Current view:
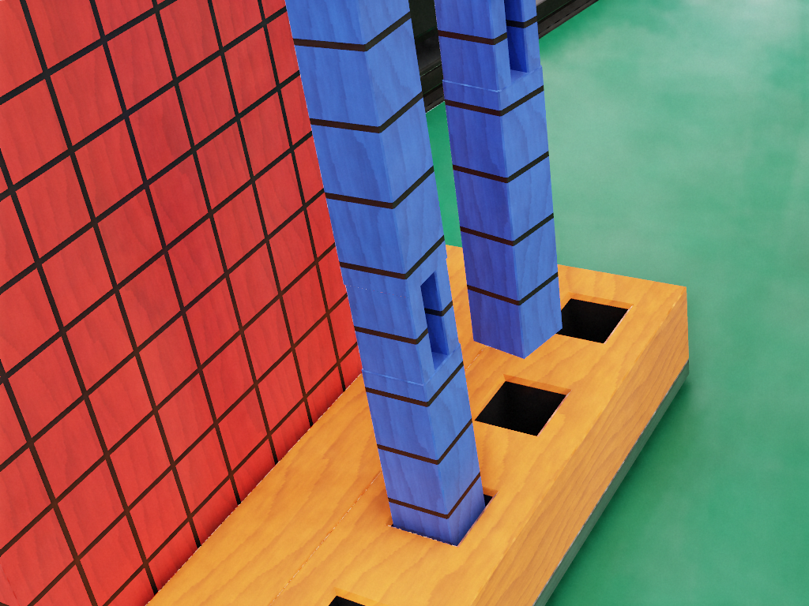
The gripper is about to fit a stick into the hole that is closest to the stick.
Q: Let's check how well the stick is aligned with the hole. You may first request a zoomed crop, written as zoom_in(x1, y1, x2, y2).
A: zoom_in(390, 90, 790, 490)
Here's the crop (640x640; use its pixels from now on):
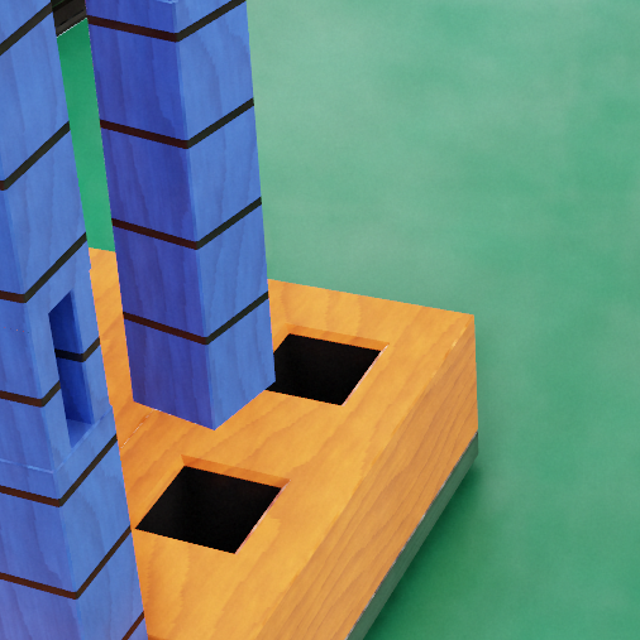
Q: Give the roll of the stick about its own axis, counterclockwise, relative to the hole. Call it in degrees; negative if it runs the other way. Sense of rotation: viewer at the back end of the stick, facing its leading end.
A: -10.4
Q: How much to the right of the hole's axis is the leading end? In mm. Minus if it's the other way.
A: 1.4
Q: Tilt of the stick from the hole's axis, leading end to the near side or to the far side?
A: Near side
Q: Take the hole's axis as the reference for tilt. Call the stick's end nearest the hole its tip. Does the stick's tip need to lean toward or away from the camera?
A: It needs to lean away from the camera.
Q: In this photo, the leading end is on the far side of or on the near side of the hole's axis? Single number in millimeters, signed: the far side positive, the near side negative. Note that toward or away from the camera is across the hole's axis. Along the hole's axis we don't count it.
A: 1.6
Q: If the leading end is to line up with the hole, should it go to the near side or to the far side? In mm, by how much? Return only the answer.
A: Near side, 1.6 mm
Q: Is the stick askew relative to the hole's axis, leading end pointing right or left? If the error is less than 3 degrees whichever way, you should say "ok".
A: ok
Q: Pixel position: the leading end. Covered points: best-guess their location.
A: [204, 392]
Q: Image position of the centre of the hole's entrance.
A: [207, 502]
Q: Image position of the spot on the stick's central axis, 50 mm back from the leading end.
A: [170, 52]
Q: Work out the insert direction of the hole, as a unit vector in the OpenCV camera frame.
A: [0.15, 0.83, 0.54]
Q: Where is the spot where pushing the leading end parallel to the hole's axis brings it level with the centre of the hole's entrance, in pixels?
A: [216, 494]
